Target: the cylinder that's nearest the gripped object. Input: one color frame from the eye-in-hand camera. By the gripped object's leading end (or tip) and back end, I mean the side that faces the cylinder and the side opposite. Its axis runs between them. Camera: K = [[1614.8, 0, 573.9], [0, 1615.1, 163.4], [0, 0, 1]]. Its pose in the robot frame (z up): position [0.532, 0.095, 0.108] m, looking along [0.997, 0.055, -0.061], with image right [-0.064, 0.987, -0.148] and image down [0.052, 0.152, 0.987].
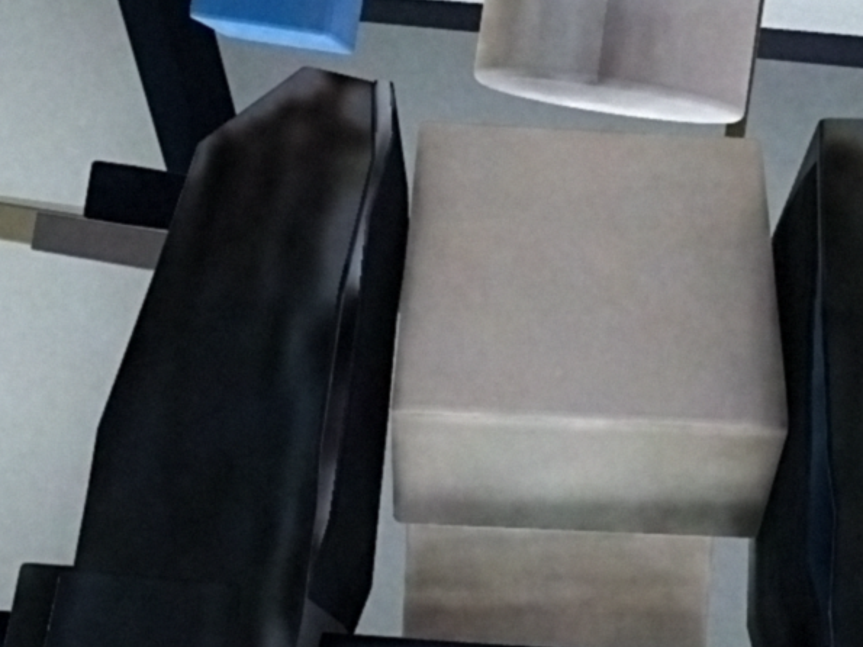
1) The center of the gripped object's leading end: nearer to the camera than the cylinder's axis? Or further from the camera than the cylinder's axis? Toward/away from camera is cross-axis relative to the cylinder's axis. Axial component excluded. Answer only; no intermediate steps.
Nearer
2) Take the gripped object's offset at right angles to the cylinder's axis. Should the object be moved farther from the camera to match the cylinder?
Yes
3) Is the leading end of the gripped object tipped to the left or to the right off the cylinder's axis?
Left
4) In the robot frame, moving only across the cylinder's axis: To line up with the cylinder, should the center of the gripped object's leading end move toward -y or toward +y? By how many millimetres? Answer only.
+y, 1.6 mm
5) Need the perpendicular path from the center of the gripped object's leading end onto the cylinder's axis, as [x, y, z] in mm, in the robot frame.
[17.8, 1.6, 0.0]
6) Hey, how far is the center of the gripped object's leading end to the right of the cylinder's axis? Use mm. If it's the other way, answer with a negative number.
-0.4
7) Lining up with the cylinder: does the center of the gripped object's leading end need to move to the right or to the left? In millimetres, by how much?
Right, 0.4 mm
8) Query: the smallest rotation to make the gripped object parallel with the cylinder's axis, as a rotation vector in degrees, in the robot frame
[4, 40, 0]
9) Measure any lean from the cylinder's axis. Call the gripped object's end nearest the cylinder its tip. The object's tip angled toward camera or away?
away
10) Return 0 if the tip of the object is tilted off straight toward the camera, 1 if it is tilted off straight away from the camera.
1
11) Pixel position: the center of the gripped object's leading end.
[566, 350]
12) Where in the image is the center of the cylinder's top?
[607, 103]
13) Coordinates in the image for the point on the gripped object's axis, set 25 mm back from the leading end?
[564, 583]
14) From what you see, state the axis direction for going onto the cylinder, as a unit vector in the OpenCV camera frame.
[0.15, -0.99, 0.06]
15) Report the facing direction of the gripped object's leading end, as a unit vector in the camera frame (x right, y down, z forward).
[0.01, -0.73, 0.69]
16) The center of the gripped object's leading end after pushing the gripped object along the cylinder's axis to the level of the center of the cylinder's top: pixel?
[606, 84]
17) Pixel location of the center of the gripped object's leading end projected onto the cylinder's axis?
[571, 342]
